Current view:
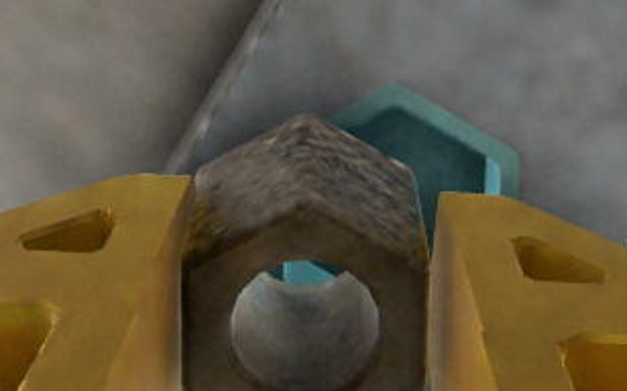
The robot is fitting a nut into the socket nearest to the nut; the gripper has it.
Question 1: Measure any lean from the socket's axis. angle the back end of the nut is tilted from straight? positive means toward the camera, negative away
-8°
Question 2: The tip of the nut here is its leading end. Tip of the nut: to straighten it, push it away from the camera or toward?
Away
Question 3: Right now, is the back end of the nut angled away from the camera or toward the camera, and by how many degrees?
Away from the camera, 8 degrees
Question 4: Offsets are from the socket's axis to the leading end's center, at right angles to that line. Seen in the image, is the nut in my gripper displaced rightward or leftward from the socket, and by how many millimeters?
Leftward, 7.2 mm
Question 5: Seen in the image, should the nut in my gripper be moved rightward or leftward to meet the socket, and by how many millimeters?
Rightward, 7.2 mm
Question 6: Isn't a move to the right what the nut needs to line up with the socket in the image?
Yes
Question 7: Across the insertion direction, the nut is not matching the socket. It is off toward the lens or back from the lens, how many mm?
Toward the lens, 3.0 mm.
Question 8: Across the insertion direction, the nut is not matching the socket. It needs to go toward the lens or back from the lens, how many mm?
Back from the lens, 3.0 mm.
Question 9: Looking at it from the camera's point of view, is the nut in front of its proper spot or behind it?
front
